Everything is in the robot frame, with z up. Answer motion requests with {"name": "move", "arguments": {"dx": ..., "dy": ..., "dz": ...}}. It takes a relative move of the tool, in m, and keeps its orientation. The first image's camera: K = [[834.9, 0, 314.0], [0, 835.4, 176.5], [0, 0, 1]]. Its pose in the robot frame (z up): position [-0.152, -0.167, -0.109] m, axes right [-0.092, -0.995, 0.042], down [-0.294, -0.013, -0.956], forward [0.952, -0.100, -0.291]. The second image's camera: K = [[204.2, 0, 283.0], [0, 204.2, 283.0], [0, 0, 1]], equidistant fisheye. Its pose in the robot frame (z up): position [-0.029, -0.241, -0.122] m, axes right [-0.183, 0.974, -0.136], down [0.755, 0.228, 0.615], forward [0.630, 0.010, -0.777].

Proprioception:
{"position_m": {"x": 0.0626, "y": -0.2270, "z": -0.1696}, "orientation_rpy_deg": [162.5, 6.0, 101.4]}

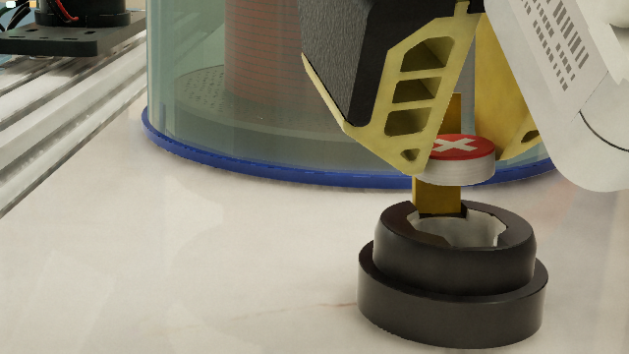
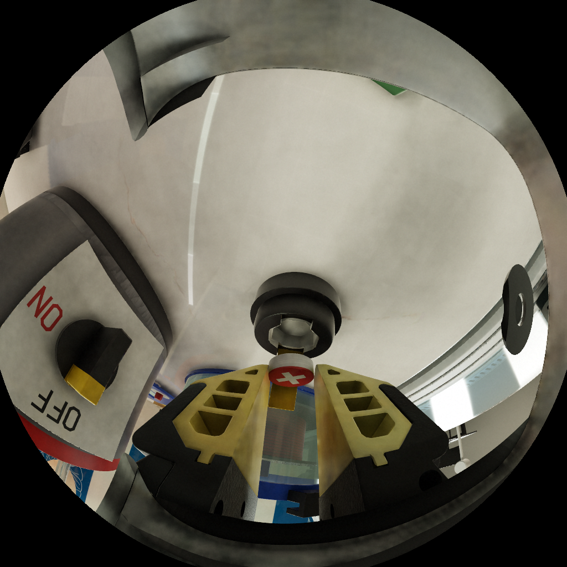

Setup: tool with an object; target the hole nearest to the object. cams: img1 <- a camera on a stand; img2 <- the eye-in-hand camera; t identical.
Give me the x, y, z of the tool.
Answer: {"x": 0.0626, "y": -0.2270, "z": -0.1696}

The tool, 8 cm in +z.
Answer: {"name": "move", "arguments": {"dx": 0.0000, "dy": 0.0000, "dz": 0.0800}}

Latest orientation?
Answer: [162.5, 6.0, 101.4]
